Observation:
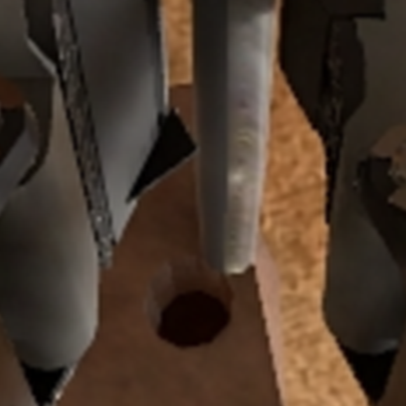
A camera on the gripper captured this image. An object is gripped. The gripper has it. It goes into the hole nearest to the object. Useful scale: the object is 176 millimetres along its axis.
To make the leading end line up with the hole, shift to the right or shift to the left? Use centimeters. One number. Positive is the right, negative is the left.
-0.73
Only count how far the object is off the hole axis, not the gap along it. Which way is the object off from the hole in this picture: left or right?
right
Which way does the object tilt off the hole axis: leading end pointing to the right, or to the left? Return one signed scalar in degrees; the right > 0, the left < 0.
-1
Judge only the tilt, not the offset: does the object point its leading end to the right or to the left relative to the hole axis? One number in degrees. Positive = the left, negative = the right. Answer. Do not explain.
1
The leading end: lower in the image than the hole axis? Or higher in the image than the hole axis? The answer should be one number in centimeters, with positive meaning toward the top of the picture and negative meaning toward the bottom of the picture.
0.85
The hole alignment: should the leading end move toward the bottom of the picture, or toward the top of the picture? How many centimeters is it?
Down, 0.85 cm
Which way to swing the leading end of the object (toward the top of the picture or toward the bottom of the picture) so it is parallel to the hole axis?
Up
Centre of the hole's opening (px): [188, 301]
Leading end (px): [228, 250]
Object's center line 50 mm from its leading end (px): [232, 69]
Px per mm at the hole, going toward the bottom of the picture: 5.6
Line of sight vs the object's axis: 31°
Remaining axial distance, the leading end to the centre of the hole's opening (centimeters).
Hard to tell when looking along the axis: roughly 0.00 to 0.80 cm. A side view would settle it.
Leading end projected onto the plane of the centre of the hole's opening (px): [228, 254]
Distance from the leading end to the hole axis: 1.12 cm
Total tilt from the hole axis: 19°
